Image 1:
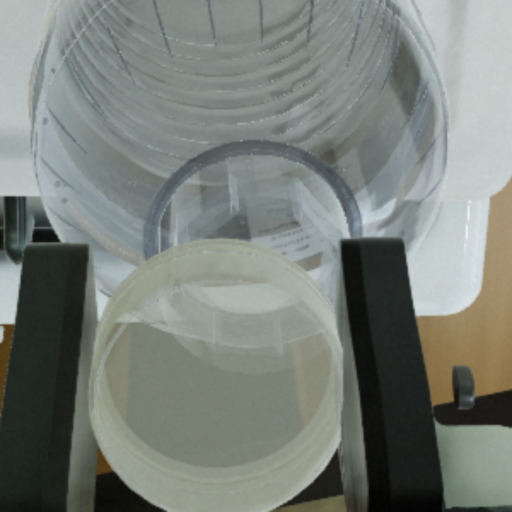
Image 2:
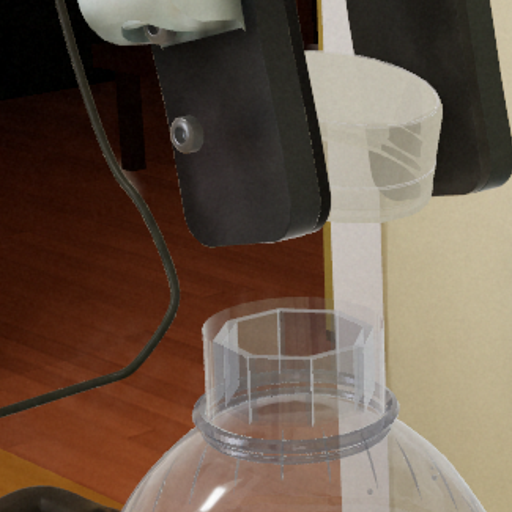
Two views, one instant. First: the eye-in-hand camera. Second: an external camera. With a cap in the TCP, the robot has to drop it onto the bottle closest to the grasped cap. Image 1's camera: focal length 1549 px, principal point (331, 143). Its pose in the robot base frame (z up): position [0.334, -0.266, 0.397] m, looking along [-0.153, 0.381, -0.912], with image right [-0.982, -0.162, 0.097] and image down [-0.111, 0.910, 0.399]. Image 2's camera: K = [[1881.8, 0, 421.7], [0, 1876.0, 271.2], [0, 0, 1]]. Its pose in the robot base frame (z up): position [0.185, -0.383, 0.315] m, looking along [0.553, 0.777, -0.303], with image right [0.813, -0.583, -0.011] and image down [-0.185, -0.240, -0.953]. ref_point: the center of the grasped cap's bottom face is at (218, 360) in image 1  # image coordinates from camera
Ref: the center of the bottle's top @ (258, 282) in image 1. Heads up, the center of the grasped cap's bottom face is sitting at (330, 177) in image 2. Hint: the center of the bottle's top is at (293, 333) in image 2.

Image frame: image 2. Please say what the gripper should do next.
Tilt the cap's rear end 9° left and 10° away from the camera, pivoting on its leading end. Shift the cap 5.6 mm left and 1.9 mm toward the camera. Then guide it straight on.
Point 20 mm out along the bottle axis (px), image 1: (268, 369)
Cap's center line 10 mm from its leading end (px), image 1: (219, 390)
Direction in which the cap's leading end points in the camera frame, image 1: [-0.08, -0.17, 0.98]
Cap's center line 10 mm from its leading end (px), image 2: (340, 109)
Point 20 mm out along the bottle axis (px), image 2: (288, 192)
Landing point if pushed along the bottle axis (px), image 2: (334, 327)
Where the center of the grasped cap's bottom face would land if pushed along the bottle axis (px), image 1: (213, 268)
